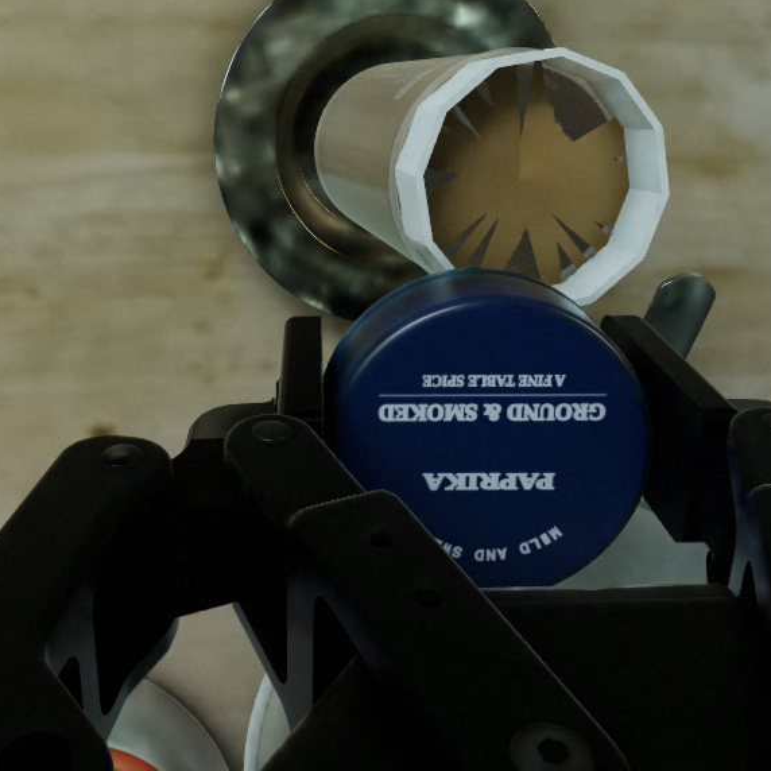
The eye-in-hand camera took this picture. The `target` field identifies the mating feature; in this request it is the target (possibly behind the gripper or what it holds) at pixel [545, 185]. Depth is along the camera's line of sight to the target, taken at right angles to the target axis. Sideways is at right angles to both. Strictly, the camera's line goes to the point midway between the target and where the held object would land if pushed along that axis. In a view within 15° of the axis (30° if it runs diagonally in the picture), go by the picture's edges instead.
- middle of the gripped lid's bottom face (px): (469, 415)
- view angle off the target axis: 24.4°
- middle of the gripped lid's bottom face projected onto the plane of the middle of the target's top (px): (460, 406)
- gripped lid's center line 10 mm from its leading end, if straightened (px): (490, 436)
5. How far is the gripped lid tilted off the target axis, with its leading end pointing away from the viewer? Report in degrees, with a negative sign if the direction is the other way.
5.6
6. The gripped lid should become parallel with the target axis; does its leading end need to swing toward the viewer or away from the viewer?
toward
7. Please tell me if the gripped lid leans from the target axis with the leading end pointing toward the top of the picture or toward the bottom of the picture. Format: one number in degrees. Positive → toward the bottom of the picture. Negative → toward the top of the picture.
-7.1
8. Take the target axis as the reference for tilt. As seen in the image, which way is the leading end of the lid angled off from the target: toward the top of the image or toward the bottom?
top
